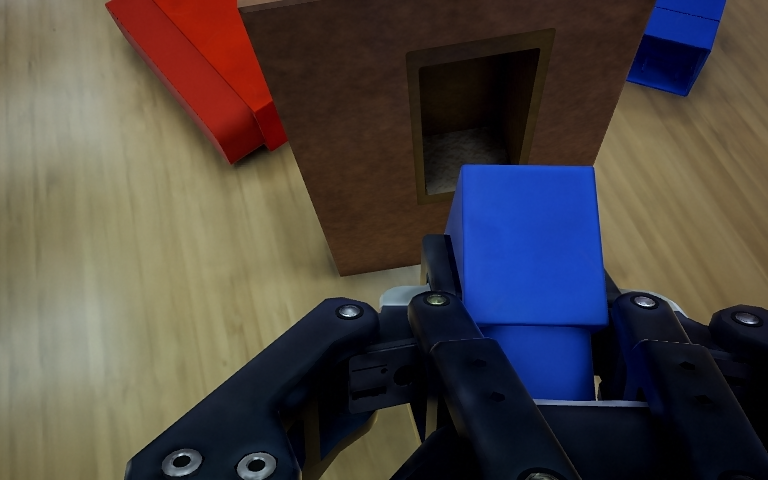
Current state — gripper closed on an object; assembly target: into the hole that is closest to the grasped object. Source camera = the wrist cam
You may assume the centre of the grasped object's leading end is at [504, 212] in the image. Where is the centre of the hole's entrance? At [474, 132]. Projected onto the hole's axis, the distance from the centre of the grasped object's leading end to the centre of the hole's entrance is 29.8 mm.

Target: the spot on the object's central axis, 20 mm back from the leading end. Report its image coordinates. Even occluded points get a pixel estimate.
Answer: [507, 280]
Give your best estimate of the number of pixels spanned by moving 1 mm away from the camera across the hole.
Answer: 1.9
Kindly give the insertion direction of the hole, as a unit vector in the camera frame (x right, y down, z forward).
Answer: [-0.13, -0.87, 0.47]
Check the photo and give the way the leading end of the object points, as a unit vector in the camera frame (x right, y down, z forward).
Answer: [0.02, -0.95, 0.32]
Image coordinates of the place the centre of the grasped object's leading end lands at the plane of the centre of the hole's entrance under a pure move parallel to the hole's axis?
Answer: [482, 129]
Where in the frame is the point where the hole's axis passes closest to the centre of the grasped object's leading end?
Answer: [495, 215]
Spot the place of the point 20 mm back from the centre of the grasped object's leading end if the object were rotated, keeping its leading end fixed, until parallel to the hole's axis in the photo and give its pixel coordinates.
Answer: [521, 276]
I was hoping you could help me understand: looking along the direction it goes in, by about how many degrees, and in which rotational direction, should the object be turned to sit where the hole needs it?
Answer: 4° counterclockwise
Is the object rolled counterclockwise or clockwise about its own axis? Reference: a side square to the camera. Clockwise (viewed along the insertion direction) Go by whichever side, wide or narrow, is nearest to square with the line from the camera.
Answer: Clockwise
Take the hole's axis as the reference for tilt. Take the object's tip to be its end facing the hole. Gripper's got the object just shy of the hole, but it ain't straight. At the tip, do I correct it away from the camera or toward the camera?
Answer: Away
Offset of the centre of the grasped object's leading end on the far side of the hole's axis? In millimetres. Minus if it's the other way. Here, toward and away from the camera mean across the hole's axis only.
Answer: 0
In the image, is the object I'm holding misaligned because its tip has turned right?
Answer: Yes
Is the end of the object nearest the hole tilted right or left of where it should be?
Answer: right
